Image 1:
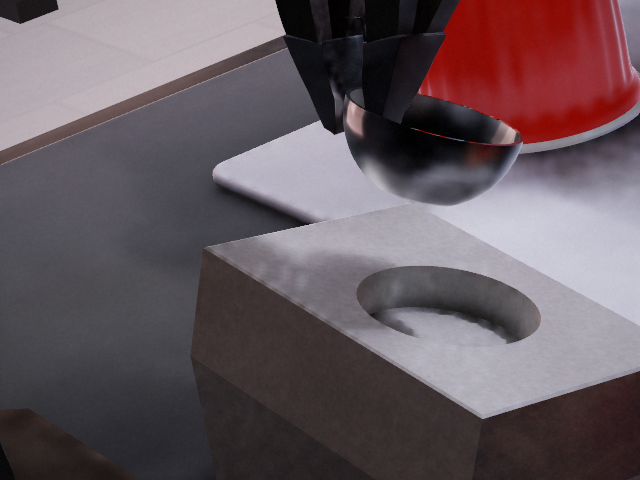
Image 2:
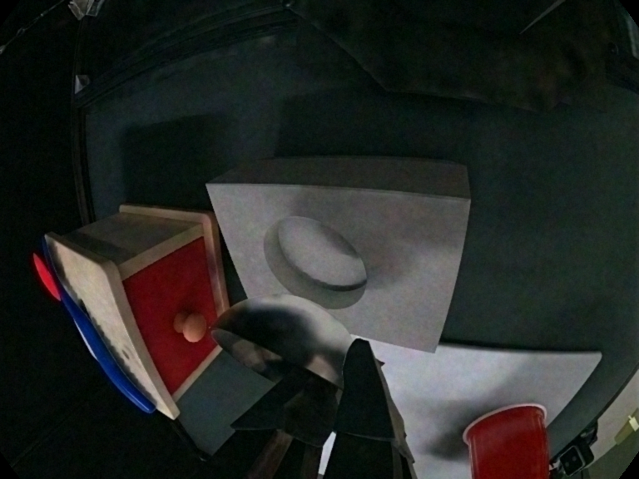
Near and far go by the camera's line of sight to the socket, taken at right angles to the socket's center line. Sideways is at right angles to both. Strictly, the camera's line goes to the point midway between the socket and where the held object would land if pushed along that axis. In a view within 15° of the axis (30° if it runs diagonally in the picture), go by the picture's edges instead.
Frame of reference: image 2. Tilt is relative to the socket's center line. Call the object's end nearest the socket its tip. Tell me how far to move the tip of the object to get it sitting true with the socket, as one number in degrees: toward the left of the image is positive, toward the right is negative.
-6°
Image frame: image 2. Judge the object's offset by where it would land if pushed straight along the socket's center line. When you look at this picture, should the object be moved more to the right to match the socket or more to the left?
left
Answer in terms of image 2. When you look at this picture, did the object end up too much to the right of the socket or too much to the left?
right
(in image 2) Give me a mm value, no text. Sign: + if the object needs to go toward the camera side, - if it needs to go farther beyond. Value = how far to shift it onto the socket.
-12.4
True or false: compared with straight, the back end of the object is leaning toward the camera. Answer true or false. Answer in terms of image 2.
false
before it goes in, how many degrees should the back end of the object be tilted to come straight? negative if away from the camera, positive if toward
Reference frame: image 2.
+8°
